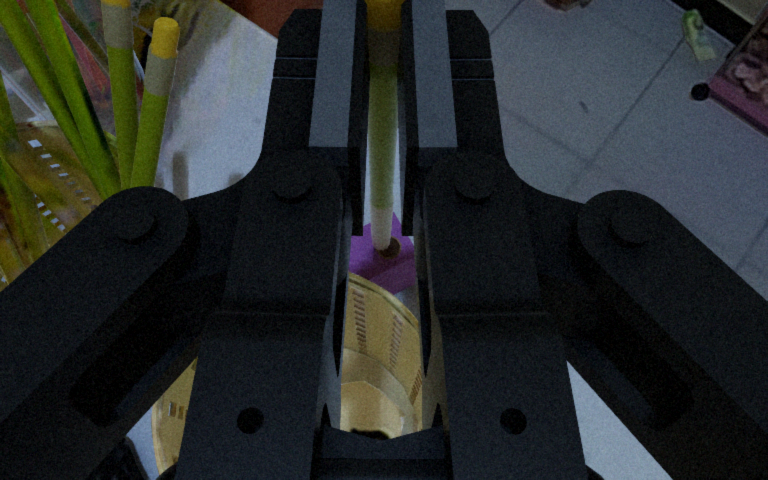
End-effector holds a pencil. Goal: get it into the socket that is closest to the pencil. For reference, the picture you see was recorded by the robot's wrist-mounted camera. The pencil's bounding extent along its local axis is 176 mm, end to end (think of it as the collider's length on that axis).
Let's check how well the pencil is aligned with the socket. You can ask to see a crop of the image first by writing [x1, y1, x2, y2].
[350, 190, 450, 290]
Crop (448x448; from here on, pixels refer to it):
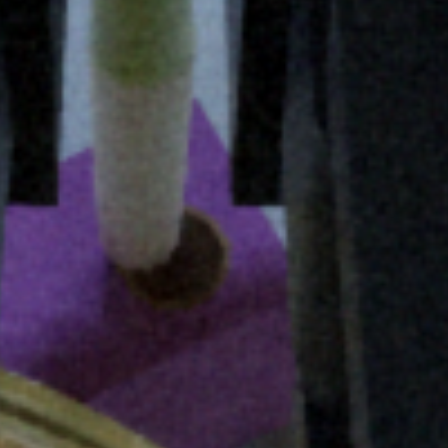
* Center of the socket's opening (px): (173, 256)
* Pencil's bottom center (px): (139, 234)
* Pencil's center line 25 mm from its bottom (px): (139, 168)
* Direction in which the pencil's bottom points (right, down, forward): [-0.01, 0.22, 0.98]
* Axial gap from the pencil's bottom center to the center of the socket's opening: 5 mm
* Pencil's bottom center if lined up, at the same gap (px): (174, 237)
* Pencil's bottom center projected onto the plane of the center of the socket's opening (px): (138, 253)
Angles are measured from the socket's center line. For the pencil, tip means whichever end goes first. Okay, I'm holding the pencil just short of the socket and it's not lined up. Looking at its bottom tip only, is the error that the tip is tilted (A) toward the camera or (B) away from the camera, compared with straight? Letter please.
B
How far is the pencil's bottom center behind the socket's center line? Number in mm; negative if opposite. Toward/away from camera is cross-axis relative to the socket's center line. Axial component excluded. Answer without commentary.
0
